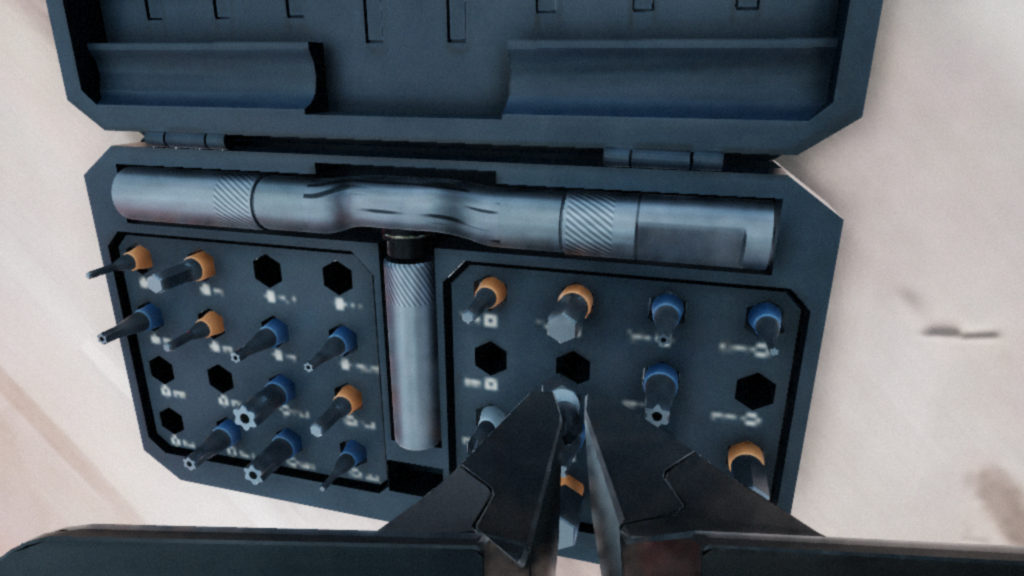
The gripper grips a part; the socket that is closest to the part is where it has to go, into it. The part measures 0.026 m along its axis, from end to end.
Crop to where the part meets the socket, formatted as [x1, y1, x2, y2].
[400, 290, 650, 540]
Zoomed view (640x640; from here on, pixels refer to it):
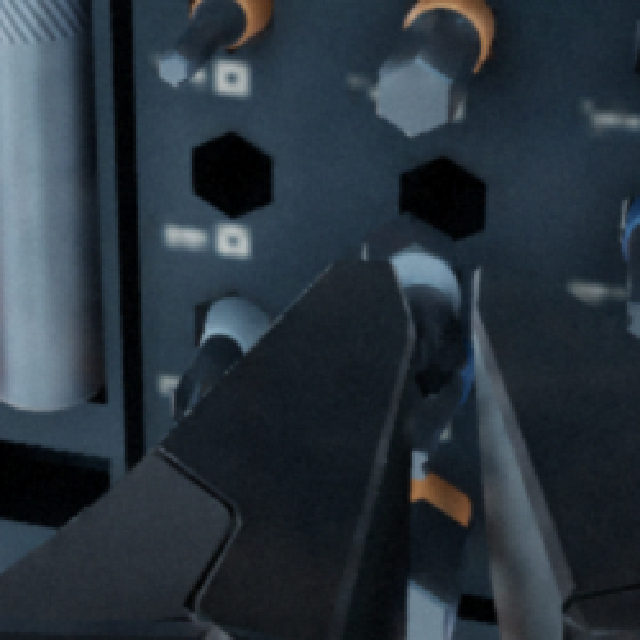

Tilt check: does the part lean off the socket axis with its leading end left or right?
left

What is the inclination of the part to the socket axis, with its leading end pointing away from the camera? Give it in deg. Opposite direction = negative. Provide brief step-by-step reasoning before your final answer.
Leading end at (406, 258)
20 mm back along its center line: (426, 347)
If it were straight, that would be at (341, 408)
The difference has a component of 79.8 px toward the camera
At about 13.69 px/mm, that's 79.8 / 13.69 = 5.8 mm
Its rear end leans asin(5.8 / 20) = 17° that way, so its leading end points away from the camera
Answer: +17

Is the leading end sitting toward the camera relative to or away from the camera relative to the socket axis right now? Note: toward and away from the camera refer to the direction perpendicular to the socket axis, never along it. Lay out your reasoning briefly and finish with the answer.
Leading end at (406, 258), socket at (443, 201)
Gap along the axis ≈ 13.7 mm
Pushed straight in, it lands at (439, 179)
Its miss has a component of 18.8 px toward the camera
Scale that way ≈ 10.96 px/mm
Offset = 18.8 / 10.96 = 1.7 mm
Answer: toward

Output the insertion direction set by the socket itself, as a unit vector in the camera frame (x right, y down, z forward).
[0.27, -0.32, 0.91]
